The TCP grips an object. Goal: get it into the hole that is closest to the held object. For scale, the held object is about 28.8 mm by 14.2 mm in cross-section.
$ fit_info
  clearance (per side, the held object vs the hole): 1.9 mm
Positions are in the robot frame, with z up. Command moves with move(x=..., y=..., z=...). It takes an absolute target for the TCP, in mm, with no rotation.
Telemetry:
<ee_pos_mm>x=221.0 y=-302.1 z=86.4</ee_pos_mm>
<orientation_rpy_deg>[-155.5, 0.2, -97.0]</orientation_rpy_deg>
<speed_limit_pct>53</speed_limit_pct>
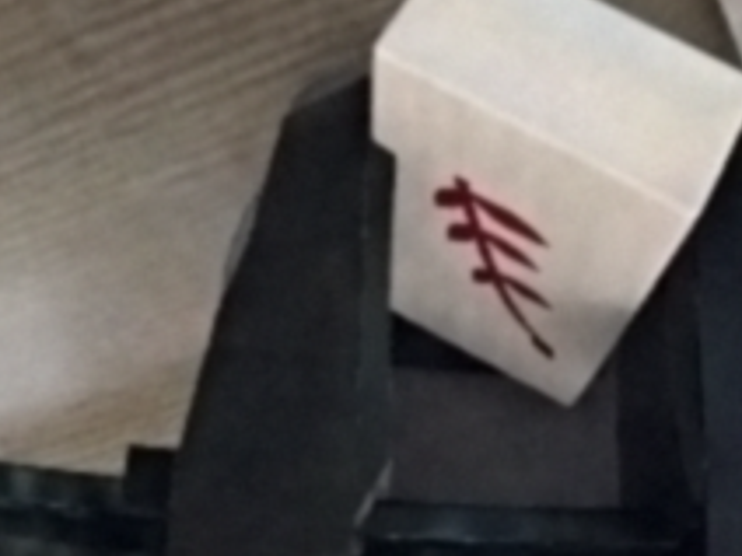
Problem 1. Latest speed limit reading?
53%
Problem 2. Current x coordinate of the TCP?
221.0
